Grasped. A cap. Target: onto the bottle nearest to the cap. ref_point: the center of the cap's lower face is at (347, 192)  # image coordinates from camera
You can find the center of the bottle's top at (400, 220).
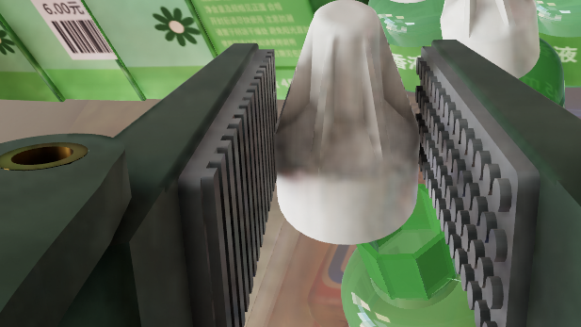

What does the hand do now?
Tilt the cap's rear end 14.6° to the left, pivoting on its leading end. Shift the cap 8.3 mm to the right and 2.5 mm away from the viewer. Then push it straight on.
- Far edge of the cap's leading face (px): (332, 148)
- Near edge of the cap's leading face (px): (364, 244)
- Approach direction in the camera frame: [0.25, 0.64, 0.73]
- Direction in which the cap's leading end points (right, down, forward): [0.01, 0.72, 0.70]
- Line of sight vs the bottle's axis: 38.6°
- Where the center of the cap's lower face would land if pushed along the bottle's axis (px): (366, 242)
